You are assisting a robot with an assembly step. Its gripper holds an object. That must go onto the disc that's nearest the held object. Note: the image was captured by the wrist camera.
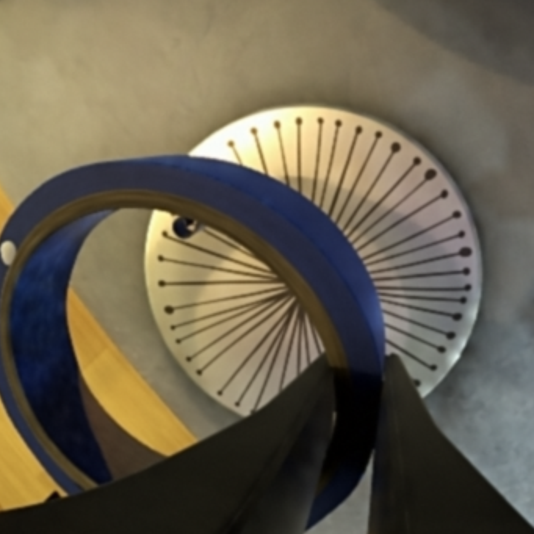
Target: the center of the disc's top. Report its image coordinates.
[303, 282]

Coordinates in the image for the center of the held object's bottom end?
[190, 347]

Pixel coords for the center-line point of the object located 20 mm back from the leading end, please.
[155, 382]

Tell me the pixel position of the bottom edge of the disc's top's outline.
[299, 435]

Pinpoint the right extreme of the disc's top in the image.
[482, 288]

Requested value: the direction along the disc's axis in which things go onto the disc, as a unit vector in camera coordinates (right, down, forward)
[0.24, -0.09, 0.97]

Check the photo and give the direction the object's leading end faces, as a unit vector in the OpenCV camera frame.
[0.25, -0.12, 0.96]

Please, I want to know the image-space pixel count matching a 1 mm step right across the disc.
3.4

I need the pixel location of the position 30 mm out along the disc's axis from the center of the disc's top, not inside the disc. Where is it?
[281, 314]

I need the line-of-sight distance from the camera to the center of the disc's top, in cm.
14.7 cm

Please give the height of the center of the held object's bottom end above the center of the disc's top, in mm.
32.4 mm

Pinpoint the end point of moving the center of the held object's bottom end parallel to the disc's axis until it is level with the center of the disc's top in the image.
[230, 309]

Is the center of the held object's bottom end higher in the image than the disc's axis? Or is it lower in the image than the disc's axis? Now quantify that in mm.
lower, 9.9 mm
